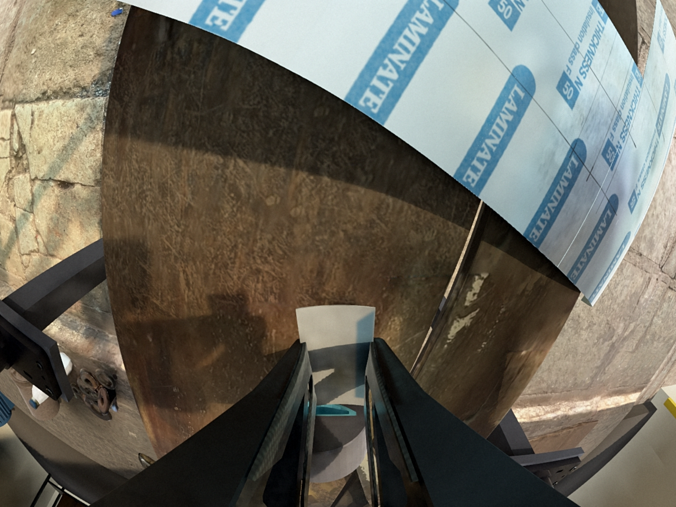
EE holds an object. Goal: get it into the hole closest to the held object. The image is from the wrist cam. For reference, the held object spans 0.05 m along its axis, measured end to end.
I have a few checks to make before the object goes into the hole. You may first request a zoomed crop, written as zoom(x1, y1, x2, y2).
zoom(240, 260, 450, 470)
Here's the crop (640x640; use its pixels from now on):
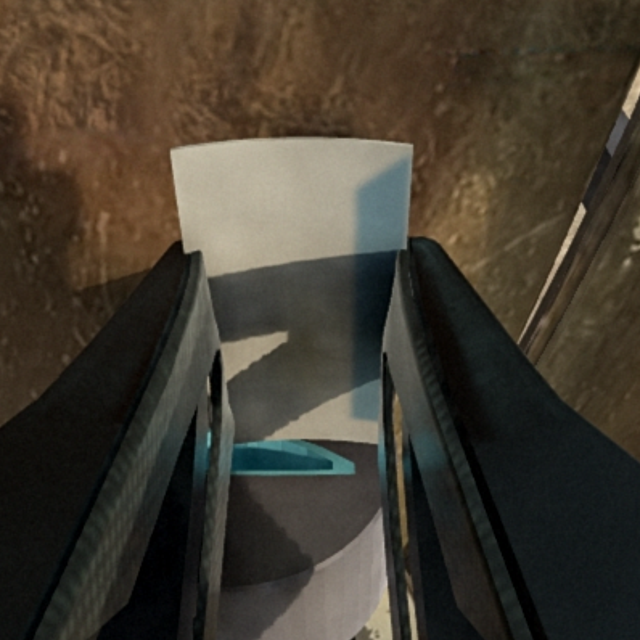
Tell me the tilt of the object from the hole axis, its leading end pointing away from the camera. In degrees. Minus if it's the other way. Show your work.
If it were straight, the object would be seen about 40° from end-on
It's seen about 33° from end-on
Its back end leans 40 - 33 = 7° toward the camera, so its leading end points away from the camera
Answer: 7
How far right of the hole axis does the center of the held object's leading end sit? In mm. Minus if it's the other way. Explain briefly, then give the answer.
Leading end at (303, 442), hole at (229, 450)
Gap along the axis ≈ 4.6 mm
Pushed straight in, it lands at (304, 463)
Its miss has a component of 73.4 px right
Scale that way ≈ 7.51 px/mm
Offset = 73.4 / 7.51 = 9.8 mm
Answer: 9.8
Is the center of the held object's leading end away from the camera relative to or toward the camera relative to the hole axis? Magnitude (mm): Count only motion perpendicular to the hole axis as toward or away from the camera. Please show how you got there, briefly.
Leading end at (303, 442), hole at (229, 450)
Gap along the axis ≈ 4.6 mm
Pushed straight in, it lands at (304, 463)
Its miss has a component of 18.9 px toward the camera
Scale that way ≈ 5.6 px/mm
Offset = 18.9 / 5.6 = 3.4 mm
Answer: Toward, 3.4 mm
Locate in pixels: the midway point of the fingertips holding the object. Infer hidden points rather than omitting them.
(297, 289)
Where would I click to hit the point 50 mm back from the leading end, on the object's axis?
(291, 143)
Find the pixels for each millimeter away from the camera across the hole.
5.5
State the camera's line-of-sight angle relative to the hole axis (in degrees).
39°
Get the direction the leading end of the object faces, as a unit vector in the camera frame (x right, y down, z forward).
[0.02, 0.89, 0.46]
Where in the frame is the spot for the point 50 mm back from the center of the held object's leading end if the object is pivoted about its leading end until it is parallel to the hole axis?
(289, 111)
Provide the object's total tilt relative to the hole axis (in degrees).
6°
